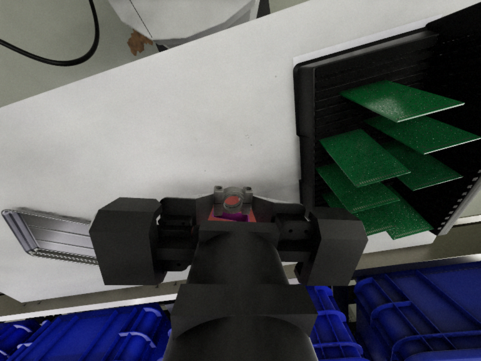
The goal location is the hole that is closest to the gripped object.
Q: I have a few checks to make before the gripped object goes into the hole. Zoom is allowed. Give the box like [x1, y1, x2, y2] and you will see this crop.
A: [180, 170, 280, 270]
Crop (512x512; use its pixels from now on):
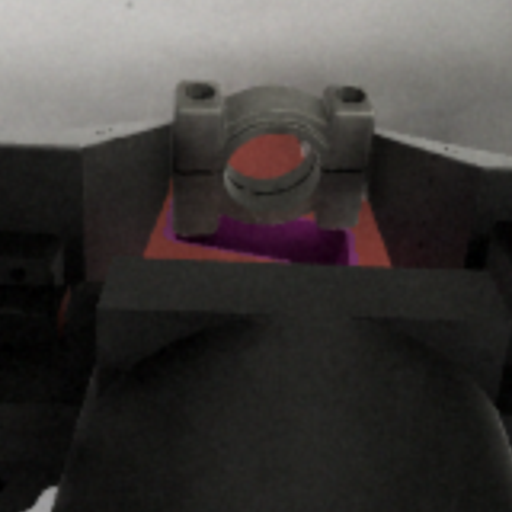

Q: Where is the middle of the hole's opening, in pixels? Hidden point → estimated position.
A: (263, 233)

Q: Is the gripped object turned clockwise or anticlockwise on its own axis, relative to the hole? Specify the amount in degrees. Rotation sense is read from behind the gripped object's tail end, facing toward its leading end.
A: 8 degrees anticlockwise

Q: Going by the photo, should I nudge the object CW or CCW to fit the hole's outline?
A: Nudge it 8° CW.

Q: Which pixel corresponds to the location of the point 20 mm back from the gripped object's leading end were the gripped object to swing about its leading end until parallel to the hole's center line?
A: (282, 159)

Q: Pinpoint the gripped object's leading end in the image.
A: (263, 218)

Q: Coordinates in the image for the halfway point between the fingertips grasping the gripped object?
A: (278, 138)

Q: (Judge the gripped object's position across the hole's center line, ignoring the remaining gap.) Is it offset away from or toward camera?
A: Toward

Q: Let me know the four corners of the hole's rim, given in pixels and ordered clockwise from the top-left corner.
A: (180, 196), (346, 228), (350, 272), (171, 239)

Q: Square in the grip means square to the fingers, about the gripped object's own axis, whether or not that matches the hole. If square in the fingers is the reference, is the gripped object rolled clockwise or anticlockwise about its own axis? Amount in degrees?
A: 7 degrees anticlockwise

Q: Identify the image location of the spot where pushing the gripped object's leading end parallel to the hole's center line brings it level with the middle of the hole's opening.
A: (247, 272)

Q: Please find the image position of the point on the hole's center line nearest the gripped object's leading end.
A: (279, 182)

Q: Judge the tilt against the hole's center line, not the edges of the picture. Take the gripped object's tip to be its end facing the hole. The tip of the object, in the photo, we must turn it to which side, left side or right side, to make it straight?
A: left

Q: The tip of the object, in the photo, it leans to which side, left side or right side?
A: right

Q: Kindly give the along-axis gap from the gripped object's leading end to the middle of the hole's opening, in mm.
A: 19.9

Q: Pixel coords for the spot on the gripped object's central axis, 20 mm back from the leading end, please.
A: (269, 157)
